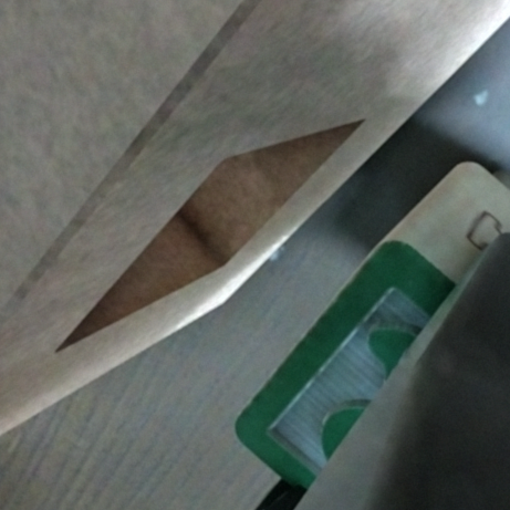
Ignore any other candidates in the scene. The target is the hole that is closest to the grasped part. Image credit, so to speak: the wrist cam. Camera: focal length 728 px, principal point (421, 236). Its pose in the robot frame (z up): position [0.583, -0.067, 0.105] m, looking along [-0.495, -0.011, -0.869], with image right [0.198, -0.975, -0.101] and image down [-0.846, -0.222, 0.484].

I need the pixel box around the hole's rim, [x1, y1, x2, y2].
[50, 117, 367, 356]
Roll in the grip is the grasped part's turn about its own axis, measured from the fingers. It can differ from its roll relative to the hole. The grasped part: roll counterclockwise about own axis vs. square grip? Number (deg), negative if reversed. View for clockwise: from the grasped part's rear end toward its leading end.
1
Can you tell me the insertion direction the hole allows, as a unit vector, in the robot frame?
[0.50, 0.81, -0.32]
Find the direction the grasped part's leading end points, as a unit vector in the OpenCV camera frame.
[-0.76, -0.65, 0.00]
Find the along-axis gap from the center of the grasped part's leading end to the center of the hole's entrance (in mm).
14.3
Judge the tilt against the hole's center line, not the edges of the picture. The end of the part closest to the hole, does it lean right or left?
It leans left.
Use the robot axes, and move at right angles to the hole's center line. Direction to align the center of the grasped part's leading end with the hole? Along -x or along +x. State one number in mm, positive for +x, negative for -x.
-4.7
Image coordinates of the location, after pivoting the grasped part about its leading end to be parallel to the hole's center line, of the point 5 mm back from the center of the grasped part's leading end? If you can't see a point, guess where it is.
(384, 313)
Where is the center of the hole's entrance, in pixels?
(223, 225)
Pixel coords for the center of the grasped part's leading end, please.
(355, 280)
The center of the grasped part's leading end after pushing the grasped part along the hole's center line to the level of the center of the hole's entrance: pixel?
(272, 184)
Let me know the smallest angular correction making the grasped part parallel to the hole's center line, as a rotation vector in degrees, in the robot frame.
[-5, 0, -7]
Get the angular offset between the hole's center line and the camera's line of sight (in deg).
78
